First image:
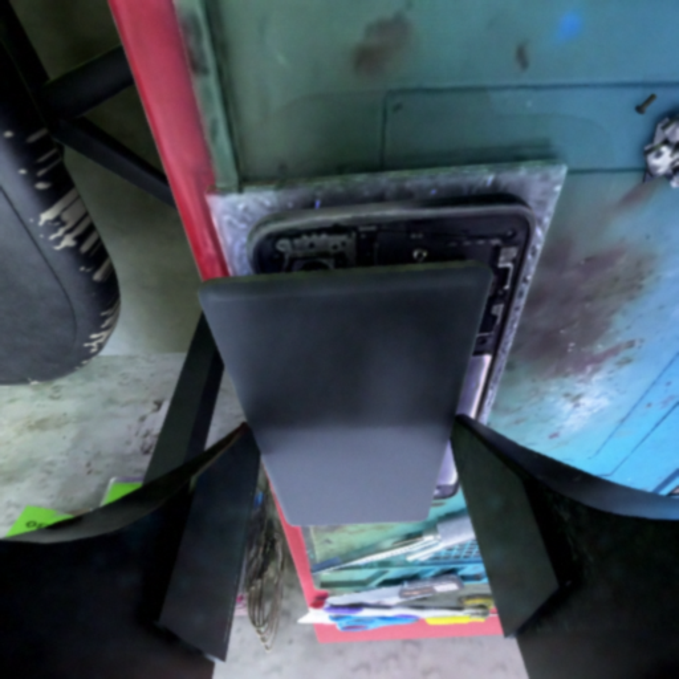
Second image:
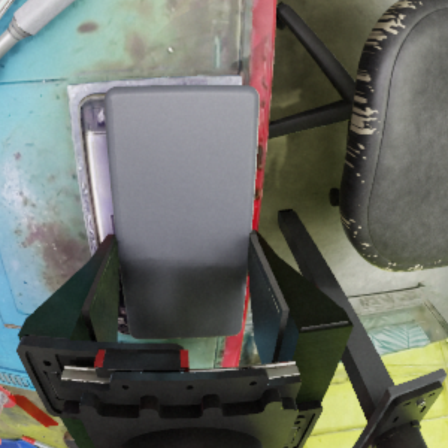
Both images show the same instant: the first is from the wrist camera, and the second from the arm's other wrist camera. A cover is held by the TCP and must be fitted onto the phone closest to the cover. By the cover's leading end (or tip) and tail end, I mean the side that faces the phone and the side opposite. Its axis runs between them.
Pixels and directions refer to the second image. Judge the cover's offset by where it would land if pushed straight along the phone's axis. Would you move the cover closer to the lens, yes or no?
Yes
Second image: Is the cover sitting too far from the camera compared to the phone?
Yes
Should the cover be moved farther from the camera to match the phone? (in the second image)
No
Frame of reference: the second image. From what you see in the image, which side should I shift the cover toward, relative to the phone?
The left
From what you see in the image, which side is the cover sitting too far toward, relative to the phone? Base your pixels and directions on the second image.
The right
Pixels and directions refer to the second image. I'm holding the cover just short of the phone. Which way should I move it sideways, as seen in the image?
Left.
